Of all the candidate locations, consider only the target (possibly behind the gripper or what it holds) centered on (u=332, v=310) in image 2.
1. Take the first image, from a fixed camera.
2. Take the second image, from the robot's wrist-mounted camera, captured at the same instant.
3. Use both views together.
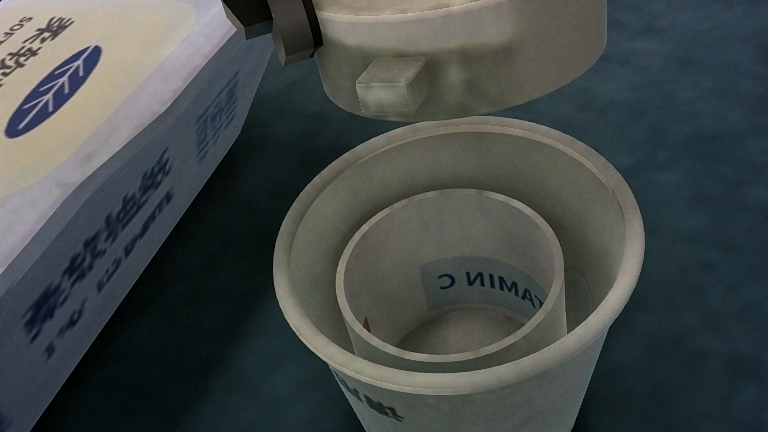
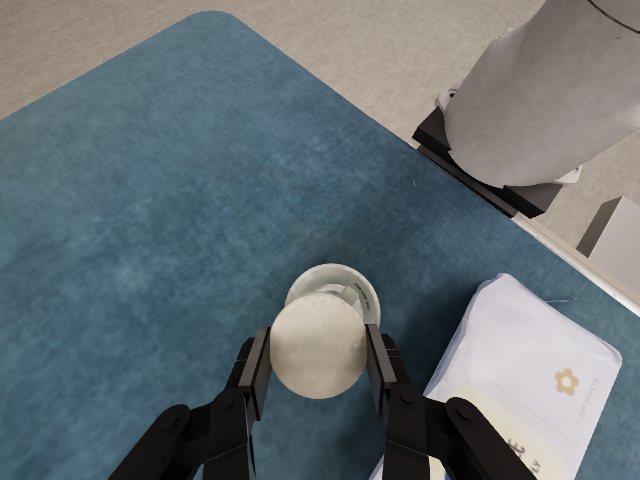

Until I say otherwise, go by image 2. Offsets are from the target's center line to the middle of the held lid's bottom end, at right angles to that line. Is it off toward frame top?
No

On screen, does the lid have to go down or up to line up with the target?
Up

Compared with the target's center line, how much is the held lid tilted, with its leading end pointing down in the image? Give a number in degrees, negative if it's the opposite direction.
-12

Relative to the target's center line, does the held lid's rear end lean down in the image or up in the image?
Down

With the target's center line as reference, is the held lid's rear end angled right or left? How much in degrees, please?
1 degree left

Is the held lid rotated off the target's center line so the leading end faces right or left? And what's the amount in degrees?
1 degree right

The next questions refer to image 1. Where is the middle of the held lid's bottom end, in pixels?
[461, 55]

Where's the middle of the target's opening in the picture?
[451, 229]

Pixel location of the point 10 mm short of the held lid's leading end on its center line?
[452, 4]

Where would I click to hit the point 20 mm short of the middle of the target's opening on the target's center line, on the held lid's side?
[438, 153]

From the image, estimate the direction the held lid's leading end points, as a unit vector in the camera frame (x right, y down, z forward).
[0.20, 0.82, 0.53]

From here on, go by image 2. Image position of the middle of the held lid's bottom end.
[318, 334]

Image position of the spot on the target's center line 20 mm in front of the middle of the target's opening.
[334, 310]

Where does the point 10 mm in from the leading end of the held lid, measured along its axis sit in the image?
[318, 340]

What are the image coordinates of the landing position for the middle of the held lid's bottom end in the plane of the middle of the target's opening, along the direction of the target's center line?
[318, 331]

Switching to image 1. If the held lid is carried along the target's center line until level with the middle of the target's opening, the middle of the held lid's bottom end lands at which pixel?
[476, 169]

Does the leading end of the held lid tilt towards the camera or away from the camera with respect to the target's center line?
Towards

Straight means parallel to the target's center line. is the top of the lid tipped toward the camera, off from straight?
no

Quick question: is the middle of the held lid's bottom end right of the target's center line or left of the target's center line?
Right

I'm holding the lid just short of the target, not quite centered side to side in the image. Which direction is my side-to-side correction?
Leftward.

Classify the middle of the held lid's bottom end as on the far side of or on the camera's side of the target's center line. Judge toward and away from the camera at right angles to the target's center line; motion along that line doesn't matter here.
Far side
